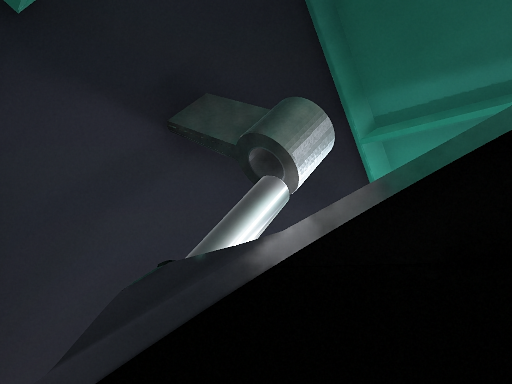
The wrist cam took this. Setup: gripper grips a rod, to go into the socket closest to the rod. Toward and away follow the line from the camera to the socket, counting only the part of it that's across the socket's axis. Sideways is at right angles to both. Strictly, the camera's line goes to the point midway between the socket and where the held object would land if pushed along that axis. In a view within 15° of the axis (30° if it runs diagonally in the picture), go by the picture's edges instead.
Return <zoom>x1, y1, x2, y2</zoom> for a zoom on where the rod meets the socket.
<zoom>170, 110, 340, 280</zoom>
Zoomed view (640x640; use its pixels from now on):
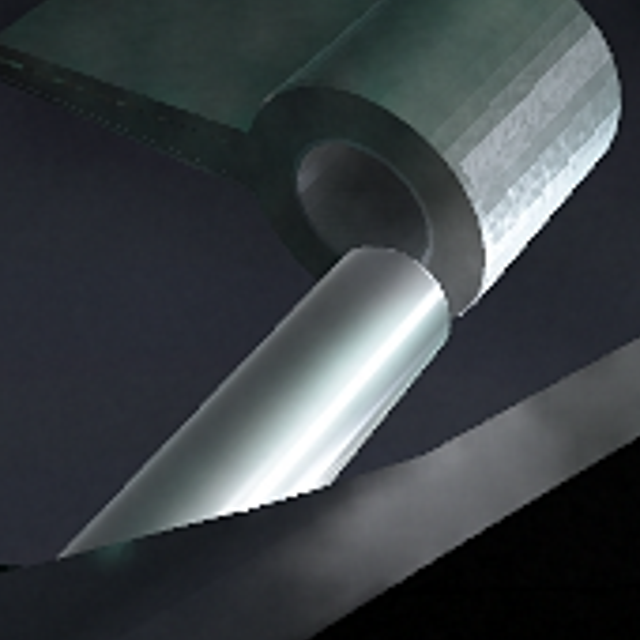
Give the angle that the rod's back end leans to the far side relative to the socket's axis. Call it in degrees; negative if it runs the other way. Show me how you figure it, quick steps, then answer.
If it were straight, the rod would be seen about 54° from end-on
It's seen about 49° from end-on
Its back end leans 54 - 49 = 5° to the near side, so its leading end points to the far side
Answer: -5
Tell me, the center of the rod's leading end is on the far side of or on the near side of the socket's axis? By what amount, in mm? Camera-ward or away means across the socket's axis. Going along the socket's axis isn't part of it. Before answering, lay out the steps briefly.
Leading end at [398, 294], socket at [361, 210]
Gap along the axis ≈ 1.3 mm
Pushed straight in, it lands at [407, 284]
Its miss has a component of 22.1 px to the far side
Scale that way ≈ 8.05 px/mm
Offset = 22.1 / 8.05 = 2.7 mm
Answer: far side, 2.7 mm
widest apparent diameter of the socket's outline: 156 px
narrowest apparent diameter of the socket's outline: 96 px
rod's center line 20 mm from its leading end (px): [249, 462]
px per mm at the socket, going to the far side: 8.2
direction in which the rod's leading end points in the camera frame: [0.53, -0.57, 0.63]
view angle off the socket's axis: 52°
